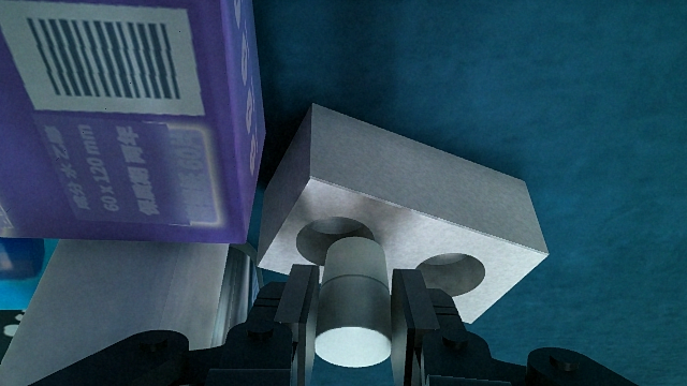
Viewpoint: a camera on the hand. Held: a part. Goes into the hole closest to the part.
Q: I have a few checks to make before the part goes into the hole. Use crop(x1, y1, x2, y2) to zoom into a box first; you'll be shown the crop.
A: crop(270, 176, 480, 386)
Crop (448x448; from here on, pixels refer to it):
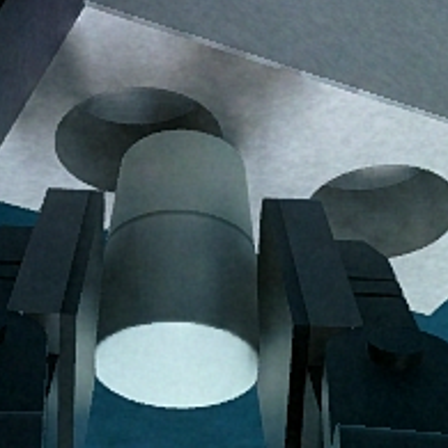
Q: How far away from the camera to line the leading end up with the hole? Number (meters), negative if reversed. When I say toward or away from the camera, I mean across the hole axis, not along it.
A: -0.0019
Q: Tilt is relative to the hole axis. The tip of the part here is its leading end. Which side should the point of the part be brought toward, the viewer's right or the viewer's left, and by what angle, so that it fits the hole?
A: The viewer's left, 3°
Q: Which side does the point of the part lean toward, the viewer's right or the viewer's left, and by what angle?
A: The viewer's right, 3°
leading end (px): (183, 167)
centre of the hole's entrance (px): (138, 143)
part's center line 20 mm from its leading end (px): (178, 295)
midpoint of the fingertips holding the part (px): (180, 292)
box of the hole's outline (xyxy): [54, 87, 222, 195]
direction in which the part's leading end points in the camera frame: [0.04, -0.72, 0.69]
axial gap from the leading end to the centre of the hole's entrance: 0.0028 m
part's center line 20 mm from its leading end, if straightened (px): (188, 294)
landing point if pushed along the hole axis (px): (182, 151)
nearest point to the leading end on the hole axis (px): (138, 159)
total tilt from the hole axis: 3°
